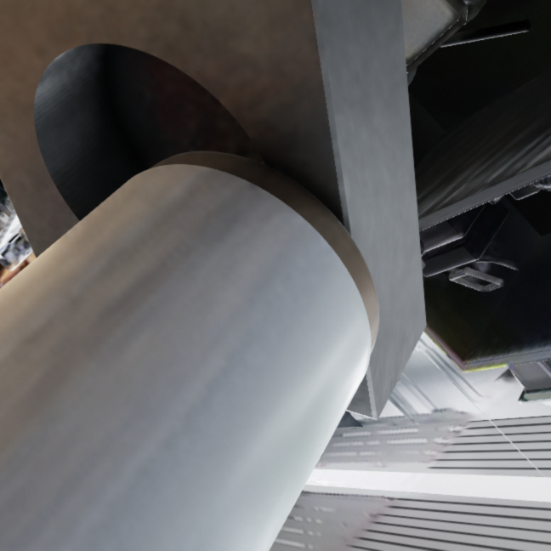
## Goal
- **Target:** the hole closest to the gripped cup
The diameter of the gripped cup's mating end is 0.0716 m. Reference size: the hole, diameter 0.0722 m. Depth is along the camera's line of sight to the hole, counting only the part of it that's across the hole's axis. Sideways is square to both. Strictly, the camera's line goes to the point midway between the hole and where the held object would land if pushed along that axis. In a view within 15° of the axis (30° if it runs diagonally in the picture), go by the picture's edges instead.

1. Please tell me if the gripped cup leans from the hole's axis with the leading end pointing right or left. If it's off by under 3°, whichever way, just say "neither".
neither
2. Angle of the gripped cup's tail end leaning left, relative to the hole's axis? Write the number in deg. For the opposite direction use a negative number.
1
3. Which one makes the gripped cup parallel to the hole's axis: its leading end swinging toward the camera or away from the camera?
Toward
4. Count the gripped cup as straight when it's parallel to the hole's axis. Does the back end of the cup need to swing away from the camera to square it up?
Yes
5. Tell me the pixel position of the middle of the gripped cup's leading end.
x=251, y=271
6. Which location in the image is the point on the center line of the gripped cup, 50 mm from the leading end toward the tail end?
x=127, y=423
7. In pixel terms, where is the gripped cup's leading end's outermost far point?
x=192, y=325
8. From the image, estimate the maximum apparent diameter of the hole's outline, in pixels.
304 px
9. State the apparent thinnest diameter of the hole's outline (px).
183 px
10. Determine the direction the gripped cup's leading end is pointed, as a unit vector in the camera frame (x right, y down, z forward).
[0.47, -0.56, 0.69]
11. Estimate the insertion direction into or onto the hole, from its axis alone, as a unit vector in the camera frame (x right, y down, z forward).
[0.47, -0.58, 0.66]
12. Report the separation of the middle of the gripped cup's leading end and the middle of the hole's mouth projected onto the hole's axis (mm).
1.8 mm
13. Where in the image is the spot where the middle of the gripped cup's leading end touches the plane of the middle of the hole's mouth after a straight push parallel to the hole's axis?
x=255, y=267
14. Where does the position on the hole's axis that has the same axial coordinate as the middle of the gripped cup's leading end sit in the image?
x=147, y=186
